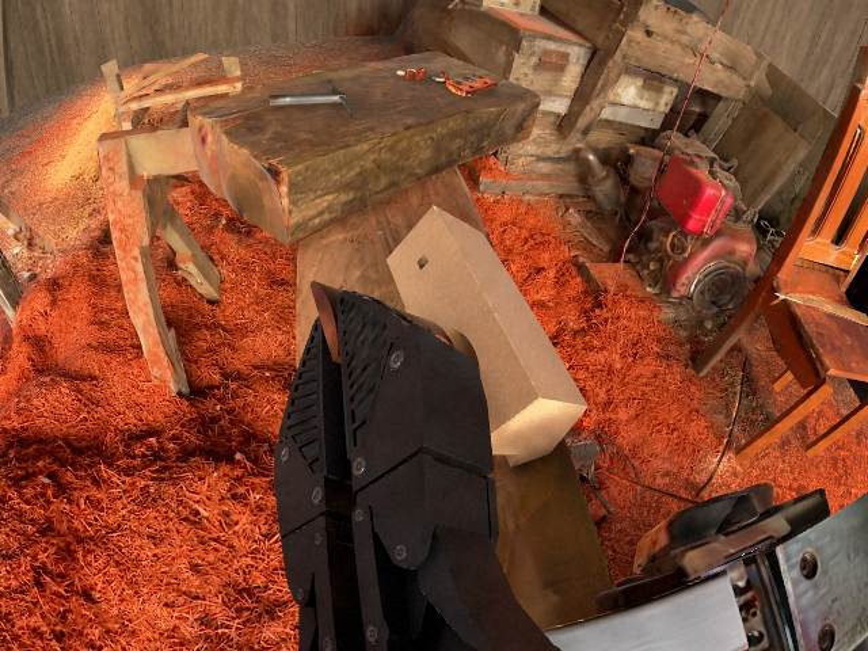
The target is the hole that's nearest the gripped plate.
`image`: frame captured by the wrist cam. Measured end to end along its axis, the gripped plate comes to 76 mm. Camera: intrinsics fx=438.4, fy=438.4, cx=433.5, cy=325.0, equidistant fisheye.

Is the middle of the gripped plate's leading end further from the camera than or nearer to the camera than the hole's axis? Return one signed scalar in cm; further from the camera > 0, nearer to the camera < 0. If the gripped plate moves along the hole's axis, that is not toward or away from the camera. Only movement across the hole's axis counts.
0.2
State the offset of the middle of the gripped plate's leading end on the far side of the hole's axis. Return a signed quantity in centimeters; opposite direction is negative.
0.2
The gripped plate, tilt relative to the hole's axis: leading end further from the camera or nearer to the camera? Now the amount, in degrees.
9 degrees further
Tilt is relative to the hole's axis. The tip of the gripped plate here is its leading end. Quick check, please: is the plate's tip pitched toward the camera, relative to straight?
No
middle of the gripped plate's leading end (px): (448, 347)
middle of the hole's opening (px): (466, 354)
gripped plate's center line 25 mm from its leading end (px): (415, 338)
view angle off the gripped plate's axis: 36 degrees
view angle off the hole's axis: 42 degrees
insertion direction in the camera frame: [0.70, 0.22, 0.68]
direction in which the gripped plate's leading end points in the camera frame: [0.59, 0.19, 0.78]
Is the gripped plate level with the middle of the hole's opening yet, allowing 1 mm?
no
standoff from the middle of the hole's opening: 1.1 cm
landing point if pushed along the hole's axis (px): (464, 352)
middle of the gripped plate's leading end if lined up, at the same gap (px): (450, 350)
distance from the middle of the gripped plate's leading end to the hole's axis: 0.2 cm
